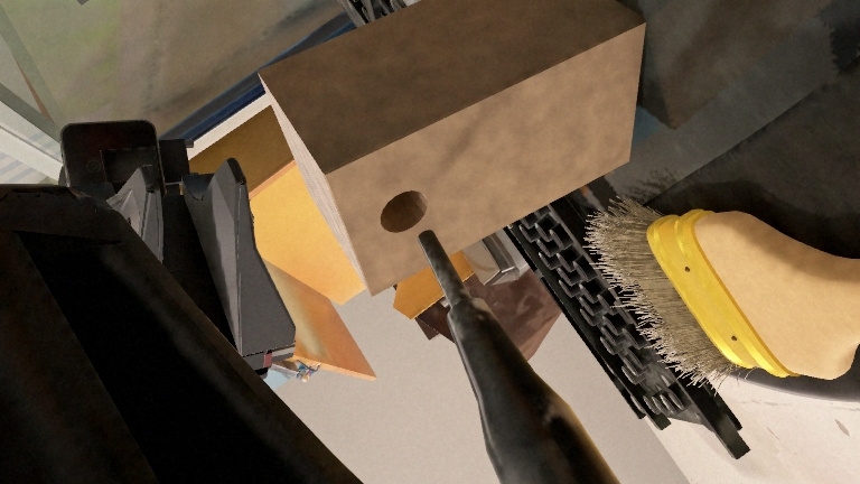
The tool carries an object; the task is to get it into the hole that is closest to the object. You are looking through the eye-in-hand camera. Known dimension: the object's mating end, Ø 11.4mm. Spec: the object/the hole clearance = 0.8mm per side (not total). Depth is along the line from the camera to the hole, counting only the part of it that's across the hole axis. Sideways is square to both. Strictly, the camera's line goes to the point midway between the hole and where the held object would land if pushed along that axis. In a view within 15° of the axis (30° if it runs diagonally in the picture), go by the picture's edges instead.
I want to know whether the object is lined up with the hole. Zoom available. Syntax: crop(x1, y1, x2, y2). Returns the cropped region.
crop(360, 90, 630, 360)
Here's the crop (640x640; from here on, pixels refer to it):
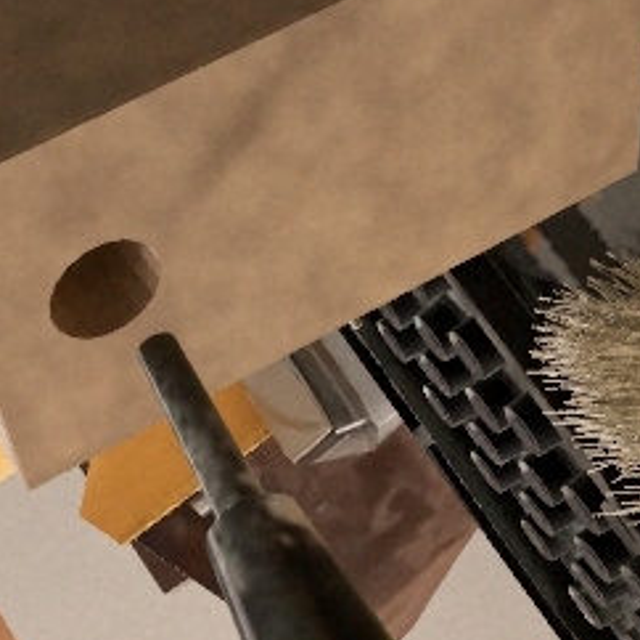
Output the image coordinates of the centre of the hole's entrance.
(105, 290)
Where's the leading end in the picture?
(156, 347)
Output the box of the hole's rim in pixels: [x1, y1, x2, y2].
[49, 239, 160, 339]
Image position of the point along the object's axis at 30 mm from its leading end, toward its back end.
(284, 586)
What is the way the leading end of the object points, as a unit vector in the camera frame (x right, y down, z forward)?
[-0.38, -0.71, 0.60]
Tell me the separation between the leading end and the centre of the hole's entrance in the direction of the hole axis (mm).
9.4 mm
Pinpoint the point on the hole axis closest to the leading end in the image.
(147, 347)
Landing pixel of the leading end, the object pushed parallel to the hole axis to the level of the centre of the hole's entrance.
(114, 291)
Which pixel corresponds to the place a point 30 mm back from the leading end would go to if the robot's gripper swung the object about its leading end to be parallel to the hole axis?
(315, 562)
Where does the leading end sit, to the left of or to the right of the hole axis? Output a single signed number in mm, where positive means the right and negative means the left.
0.7
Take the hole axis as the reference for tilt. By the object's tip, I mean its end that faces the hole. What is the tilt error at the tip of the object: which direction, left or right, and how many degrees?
Right, 6.7°
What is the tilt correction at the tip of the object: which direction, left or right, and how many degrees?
Left, 6.7°
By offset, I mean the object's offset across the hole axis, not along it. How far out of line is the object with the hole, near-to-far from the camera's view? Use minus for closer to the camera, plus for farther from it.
+0.9 mm
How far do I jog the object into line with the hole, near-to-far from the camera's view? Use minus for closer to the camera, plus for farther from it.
-0.9 mm
